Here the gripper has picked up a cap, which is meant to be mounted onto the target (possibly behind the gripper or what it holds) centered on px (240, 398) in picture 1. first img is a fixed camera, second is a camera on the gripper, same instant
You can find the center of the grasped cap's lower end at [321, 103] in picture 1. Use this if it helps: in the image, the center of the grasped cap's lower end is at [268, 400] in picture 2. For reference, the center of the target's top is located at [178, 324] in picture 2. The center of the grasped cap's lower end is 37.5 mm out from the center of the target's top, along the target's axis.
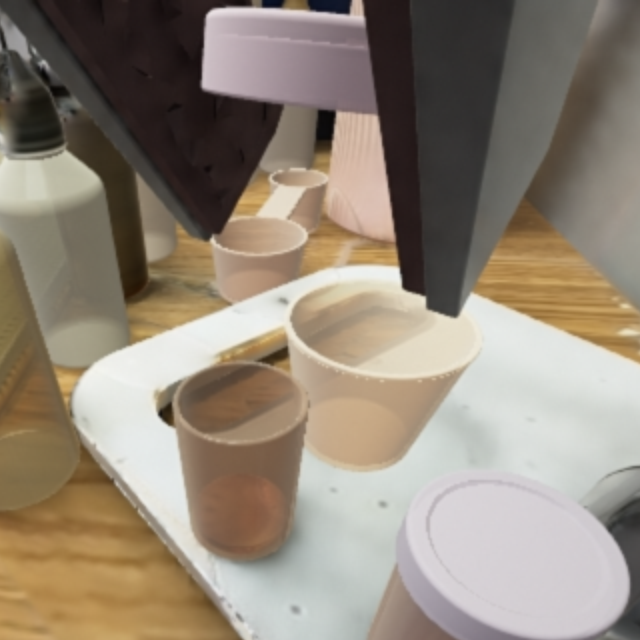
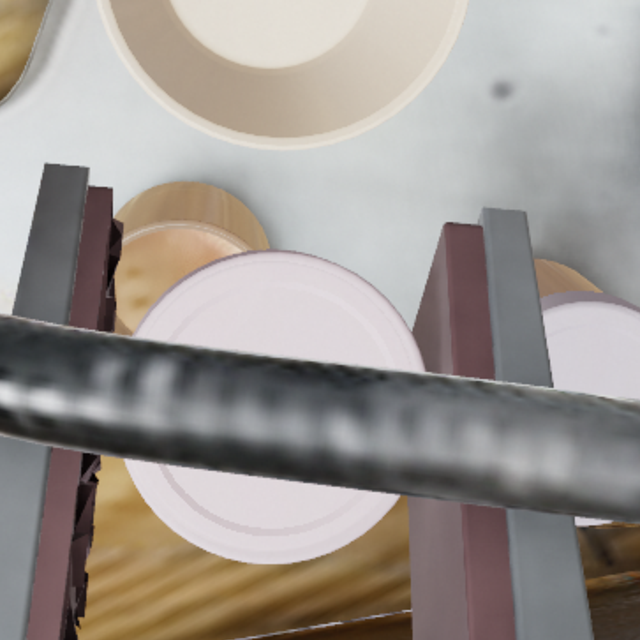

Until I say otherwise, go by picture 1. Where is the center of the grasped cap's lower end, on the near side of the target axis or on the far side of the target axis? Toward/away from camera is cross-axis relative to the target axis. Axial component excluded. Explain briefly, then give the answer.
Picture 1: leading end at [321, 103], target at [240, 398]
Picture 2: leading end at [268, 400], target at [178, 324]
Let g be the gap along the axis, d the offset away from picture 1's camera, and s the offset to the right in picture 1
s ≈ 8.0 mm
In picture 1 it looks 28.5 mm out along the axis: 0.79 g + 0.62 d - 0.04 s = 28.5
In picture 2 it looks 5.4 mm out along the axis: 0.23 g - 0.84 d - 0.49 s = 5.4
Solving: g = 37.2 mm, d = -0.9 mm
Answer: near side
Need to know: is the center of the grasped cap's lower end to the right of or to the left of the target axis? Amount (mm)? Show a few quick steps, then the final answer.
Leading end at [321, 103], target at [240, 398]
Gap along the axis ≈ 37.5 mm
Pushed straight on, it lands at [291, 403]
Its miss has a component of 51.3 px right
Scale that way ≈ 6.43 px/mm
Offset = 51.3 / 6.43 = 8.0 mm
Answer: 8.0 mm right
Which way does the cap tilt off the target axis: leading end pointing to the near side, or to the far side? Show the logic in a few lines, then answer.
If it were straight, the cap would be seen about 80° from end-on
It's seen about 88° from end-on
Its tail end leans 88 - 80 = 8° to the far side, so its leading end points to the near side
Answer: near side
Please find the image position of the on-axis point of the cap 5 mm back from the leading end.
[332, 35]
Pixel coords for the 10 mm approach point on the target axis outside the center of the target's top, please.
[240, 341]
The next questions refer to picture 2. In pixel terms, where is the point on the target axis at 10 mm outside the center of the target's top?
[176, 349]
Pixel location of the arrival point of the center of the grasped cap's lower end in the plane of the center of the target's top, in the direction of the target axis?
[253, 297]
